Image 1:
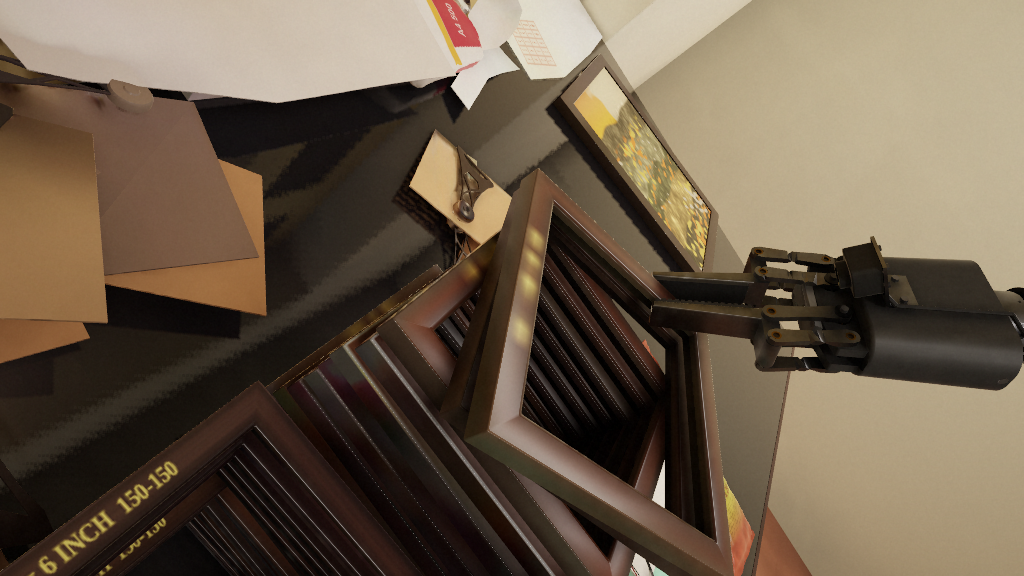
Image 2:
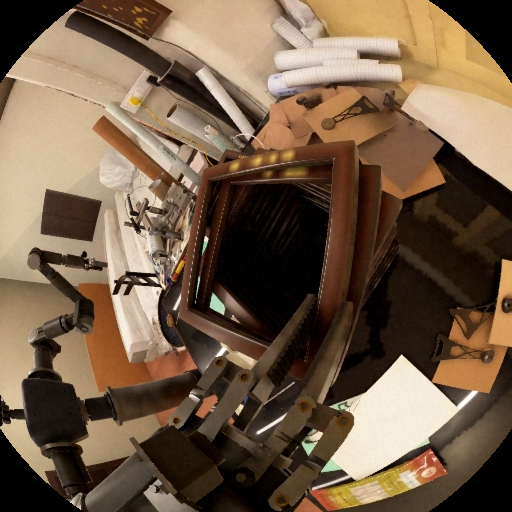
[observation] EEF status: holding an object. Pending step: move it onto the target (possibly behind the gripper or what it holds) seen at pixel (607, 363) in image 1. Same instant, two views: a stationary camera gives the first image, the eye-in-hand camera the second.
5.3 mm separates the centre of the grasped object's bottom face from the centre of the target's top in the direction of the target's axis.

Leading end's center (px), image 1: (610, 371)
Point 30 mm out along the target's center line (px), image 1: (649, 345)
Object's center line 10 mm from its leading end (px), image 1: (624, 365)
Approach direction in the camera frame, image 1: [-0.69, 0.42, 0.59]
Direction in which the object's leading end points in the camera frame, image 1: [-0.70, 0.41, 0.59]
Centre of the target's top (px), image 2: (267, 256)
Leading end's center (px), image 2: (255, 250)
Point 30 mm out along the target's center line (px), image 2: (245, 251)
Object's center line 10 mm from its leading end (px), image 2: (248, 248)
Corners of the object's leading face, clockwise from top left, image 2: (212, 173), (358, 149), (326, 379), (188, 317)
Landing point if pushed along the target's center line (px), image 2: (258, 251)
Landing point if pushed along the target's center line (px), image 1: (603, 374)
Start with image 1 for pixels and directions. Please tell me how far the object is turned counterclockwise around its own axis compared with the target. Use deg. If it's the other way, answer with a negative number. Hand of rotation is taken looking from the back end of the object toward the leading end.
+4
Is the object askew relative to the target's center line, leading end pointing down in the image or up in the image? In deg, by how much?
0°
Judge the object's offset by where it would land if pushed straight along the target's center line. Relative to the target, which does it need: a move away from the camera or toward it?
away
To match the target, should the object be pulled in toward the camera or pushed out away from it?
Pushed out
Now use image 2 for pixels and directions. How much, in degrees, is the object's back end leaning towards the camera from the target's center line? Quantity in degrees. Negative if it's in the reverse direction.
0
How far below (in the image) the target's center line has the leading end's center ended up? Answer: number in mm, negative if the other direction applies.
-2.9
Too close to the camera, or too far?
Too far.
